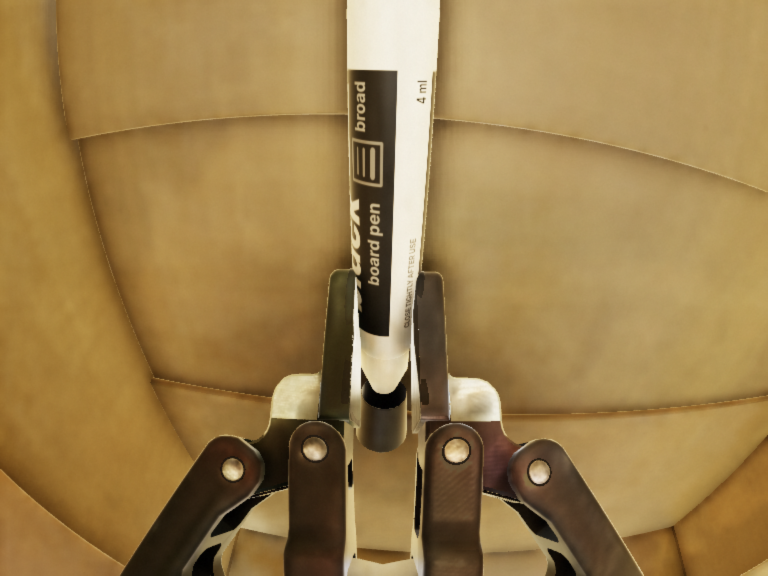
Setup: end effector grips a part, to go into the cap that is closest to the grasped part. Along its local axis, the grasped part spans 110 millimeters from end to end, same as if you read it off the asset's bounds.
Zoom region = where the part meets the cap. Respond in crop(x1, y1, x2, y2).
crop(320, 270, 500, 450)
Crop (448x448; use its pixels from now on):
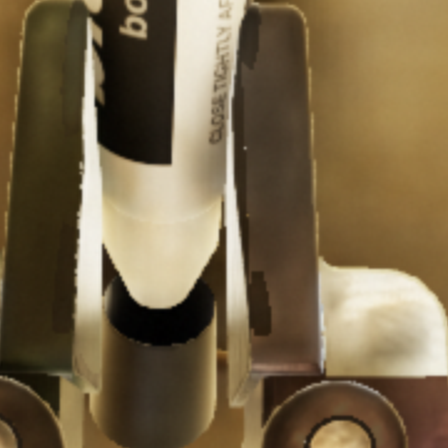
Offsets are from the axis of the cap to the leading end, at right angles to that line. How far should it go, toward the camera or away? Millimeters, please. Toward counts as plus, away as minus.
+1.9 mm
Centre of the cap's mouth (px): (159, 304)
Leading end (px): (159, 285)
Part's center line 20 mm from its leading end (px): (162, 171)
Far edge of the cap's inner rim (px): (161, 264)
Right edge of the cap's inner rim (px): (214, 307)
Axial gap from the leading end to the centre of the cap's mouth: 1.7 mm
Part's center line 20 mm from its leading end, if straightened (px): (166, 171)
